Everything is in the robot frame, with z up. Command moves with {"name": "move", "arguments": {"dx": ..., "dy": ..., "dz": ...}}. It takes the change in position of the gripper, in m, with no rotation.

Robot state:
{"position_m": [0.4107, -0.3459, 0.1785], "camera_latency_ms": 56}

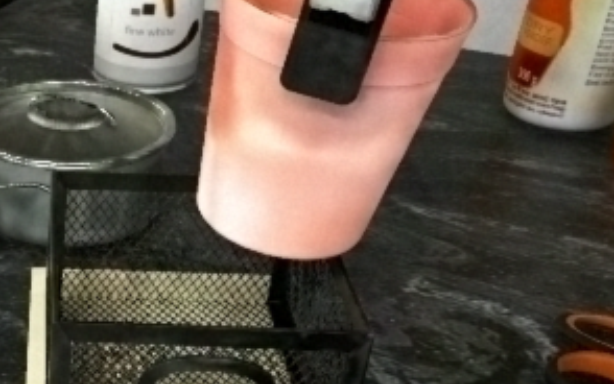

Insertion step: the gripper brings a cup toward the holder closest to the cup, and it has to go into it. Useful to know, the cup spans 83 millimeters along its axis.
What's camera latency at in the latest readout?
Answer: 56 ms
